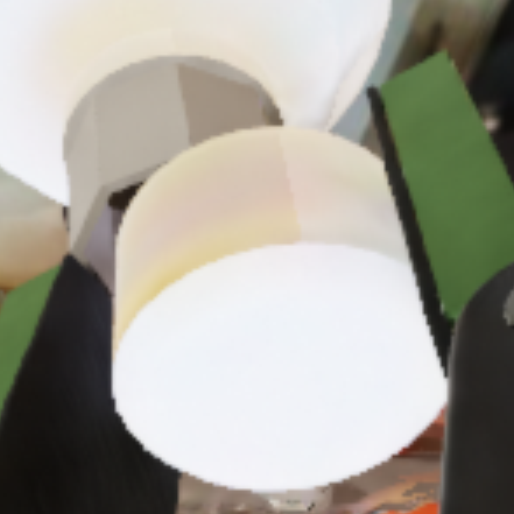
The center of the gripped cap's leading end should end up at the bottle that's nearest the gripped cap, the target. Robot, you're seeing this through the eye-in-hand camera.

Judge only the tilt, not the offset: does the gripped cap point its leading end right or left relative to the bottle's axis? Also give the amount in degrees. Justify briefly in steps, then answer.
Leading end at (267,255)
20 mm back along its center line: (291,392)
If it were straight, that would be at (301,404)
The difference has a component of 8.4 px left
At about 10.69 px/mm, that's 8.4 / 10.69 = 0.8 mm
Its back end leans asin(0.8 / 20) = 2° that way, so its leading end points right
So: right, 2 degrees

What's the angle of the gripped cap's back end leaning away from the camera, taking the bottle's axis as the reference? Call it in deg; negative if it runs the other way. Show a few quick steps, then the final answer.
Leading end at (267,255)
20 mm back along its center line: (291,392)
If it were straight, that would be at (301,404)
The difference has a component of 12.7 px closer to the camera
At about 6.16 px/mm, that's 12.7 / 6.16 = 2.1 mm
Its back end leans asin(2.1 / 20) = 6° that way, so its leading end points farther from the camera
So: -6

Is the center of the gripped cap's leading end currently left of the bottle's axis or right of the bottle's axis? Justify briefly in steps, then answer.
Leading end at (267,255), bottle at (189,246)
Gap along the axis ≈ 5.8 mm
Pushed straight on, it lands at (259,219)
Its miss has a component of 73.3 px right
Scale that way ≈ 8.67 px/mm
Offset = 73.3 / 8.67 = 8.5 mm
So: right

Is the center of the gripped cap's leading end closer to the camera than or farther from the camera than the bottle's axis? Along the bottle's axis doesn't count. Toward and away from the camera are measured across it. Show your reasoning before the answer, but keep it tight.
Leading end at (267,255), bottle at (189,246)
Gap along the axis ≈ 5.8 mm
Pushed straight on, it lands at (259,219)
Its miss has a component of 13.9 px closer to the camera
Scale that way ≈ 6.2 px/mm
Offset = 13.9 / 6.2 = 2.2 mm
So: closer
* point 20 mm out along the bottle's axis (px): (209,385)
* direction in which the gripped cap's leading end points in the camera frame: [-0.08, -0.63, 0.77]
